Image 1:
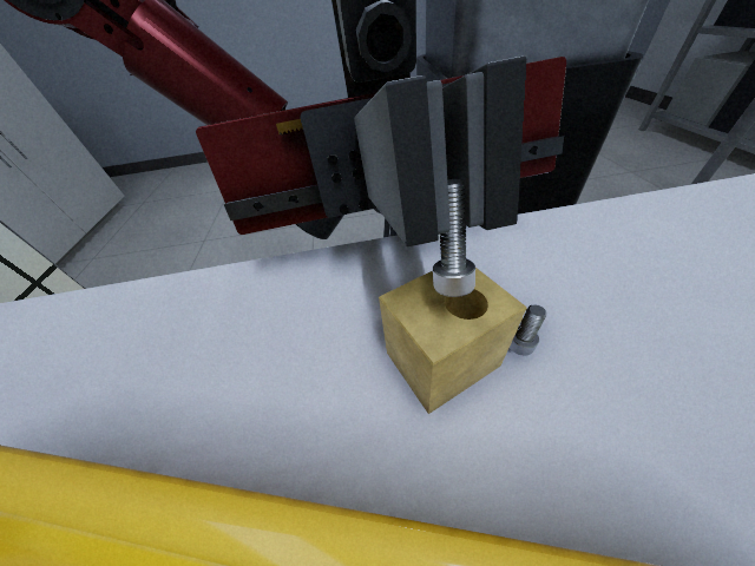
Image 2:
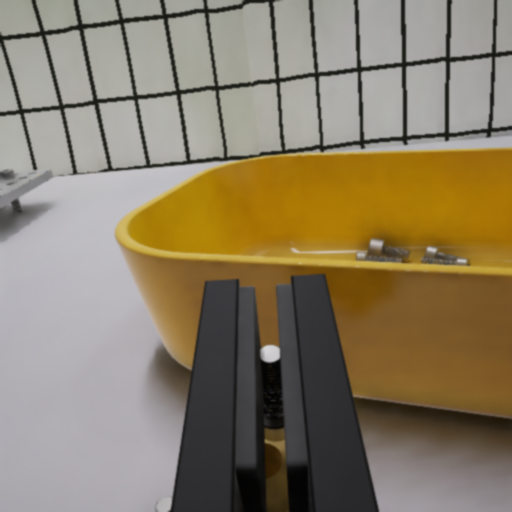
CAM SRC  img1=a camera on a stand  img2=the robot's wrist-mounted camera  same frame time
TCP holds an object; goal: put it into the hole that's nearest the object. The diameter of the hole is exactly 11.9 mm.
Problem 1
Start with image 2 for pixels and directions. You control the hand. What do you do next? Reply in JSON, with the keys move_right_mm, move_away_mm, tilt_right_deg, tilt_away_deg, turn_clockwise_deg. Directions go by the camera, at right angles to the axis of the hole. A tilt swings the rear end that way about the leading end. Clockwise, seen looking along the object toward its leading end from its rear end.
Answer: {"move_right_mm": -5.2, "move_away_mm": -1.4, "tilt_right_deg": 0, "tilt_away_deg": 15, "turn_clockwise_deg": 0}
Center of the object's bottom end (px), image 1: (454, 286)
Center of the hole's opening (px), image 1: (465, 302)
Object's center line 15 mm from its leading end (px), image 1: (452, 231)
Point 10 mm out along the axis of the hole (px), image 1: (470, 277)
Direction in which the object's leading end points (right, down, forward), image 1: [0.16, 0.84, 0.52]
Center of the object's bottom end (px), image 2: (275, 424)
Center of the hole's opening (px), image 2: (258, 460)
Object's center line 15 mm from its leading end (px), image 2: (272, 385)
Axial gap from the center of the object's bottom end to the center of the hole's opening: 9.8 mm
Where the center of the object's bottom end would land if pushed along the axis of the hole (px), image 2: (278, 454)
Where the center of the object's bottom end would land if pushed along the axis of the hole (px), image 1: (450, 310)
